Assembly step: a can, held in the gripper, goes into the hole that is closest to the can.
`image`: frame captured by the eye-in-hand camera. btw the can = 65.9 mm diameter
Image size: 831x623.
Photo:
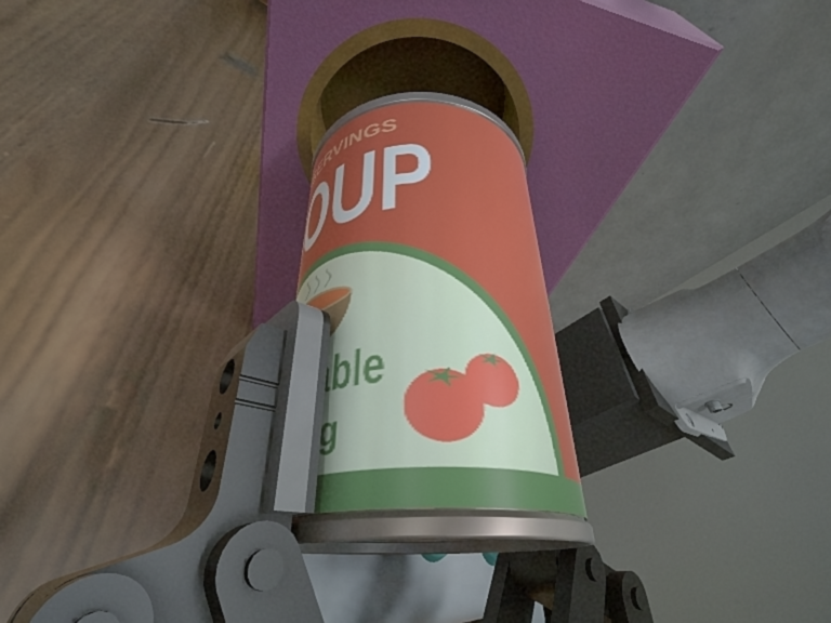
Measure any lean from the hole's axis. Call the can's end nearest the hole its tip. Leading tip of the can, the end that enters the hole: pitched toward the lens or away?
Toward the lens
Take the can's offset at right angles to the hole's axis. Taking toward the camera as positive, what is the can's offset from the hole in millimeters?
-5 mm
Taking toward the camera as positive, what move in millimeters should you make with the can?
5 mm
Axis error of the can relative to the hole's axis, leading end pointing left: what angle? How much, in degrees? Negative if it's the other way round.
-2
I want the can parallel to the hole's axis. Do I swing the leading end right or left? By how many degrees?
2° left
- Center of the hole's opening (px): (415, 151)
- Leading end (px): (418, 186)
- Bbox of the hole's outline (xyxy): [311, 36, 518, 233]
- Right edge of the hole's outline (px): (518, 144)
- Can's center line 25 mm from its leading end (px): (419, 250)
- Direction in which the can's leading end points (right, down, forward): [-0.01, -0.87, 0.49]
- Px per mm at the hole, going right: 3.1
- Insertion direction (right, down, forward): [-0.03, -0.73, 0.68]
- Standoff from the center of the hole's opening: 0.013 m
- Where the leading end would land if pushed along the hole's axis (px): (417, 165)
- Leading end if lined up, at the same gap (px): (417, 172)
